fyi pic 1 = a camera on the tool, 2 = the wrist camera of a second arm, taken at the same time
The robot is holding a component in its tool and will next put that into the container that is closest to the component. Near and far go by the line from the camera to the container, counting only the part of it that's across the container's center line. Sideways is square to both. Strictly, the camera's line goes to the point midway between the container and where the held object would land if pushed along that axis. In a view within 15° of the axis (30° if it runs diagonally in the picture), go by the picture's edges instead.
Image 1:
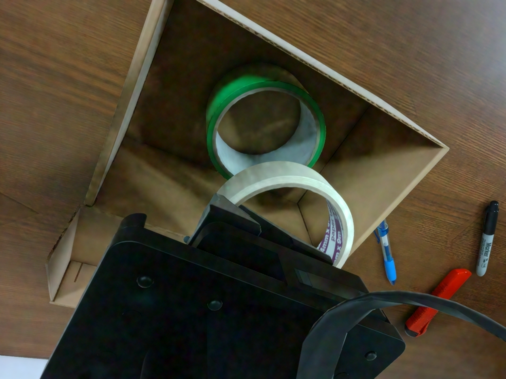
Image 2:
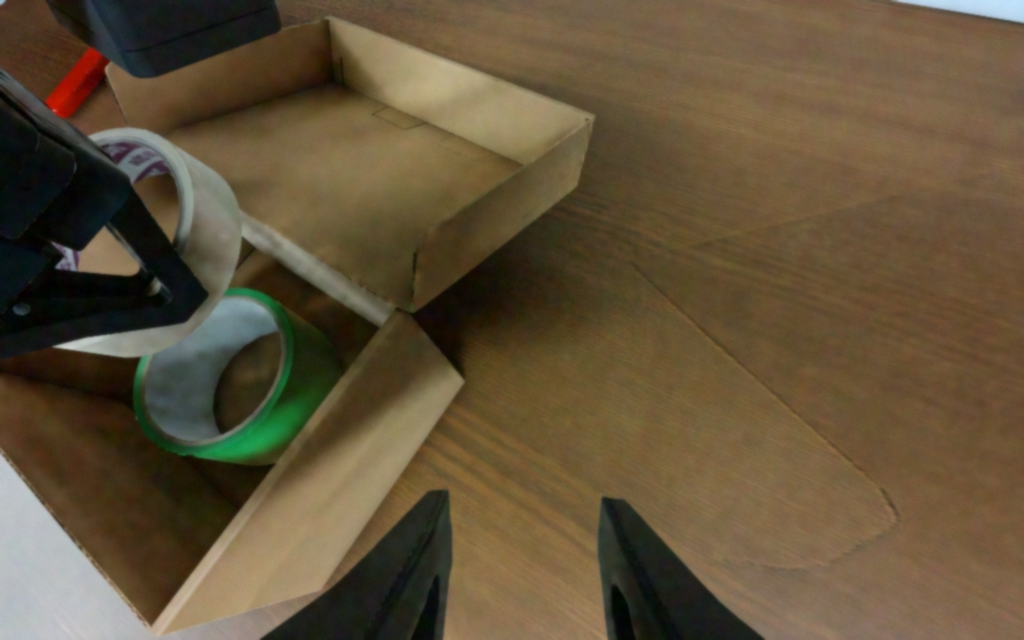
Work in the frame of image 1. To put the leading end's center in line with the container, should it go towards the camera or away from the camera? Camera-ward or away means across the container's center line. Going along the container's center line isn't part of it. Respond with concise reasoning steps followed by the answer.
Image 1: leading end at (273,224), container at (271,176)
Image 2: leading end at (151,254), container at (141,331)
Let g be the gap along the axis, d the offset away from image 1's camera, and s the offset to the right in image 1
s ≈ -7.6 mm
In image 1 it looks 30.7 mm out along the axis: 0.56 g + 0.83 d + 0.03 s = 30.7
In image 2 it looks -30.9 mm across the axis (down is positive): -0.85 d + 0.53 s = -30.9
Solving: g = 8.4 mm, d = 31.6 mm
=> towards

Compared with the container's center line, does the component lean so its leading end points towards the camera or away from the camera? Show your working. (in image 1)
If it were straight, the component would be seen about 42° from end-on
It's seen about 33° from end-on
Its back end leans 42 - 33 = 9° towards the camera, so its leading end points away from the camera
=> away

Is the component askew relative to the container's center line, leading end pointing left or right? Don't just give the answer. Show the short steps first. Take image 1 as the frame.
Leading end at (273,224)
10 mm back along its center line: (276,233)
If it were straight, that would be at (276,235)
The difference has a component of 1.1 px right
At about 1.58 px/mm, that's 1.1 / 1.58 = 0.7 mm
Its back end leans asin(0.7 / 10) = 4° that way, so its leading end points left
=> left

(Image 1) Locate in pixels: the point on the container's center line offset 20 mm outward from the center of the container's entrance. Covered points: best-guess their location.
(277,195)

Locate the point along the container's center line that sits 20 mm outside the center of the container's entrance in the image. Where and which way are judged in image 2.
(96,313)

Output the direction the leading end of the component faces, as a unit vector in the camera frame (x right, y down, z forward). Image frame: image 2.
[0.20, 0.22, 0.96]

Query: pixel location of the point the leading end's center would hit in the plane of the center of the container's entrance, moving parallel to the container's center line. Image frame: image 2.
(166,263)

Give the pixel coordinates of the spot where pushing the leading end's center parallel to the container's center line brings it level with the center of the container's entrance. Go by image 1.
(271,217)

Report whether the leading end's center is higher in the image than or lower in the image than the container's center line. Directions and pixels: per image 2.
higher
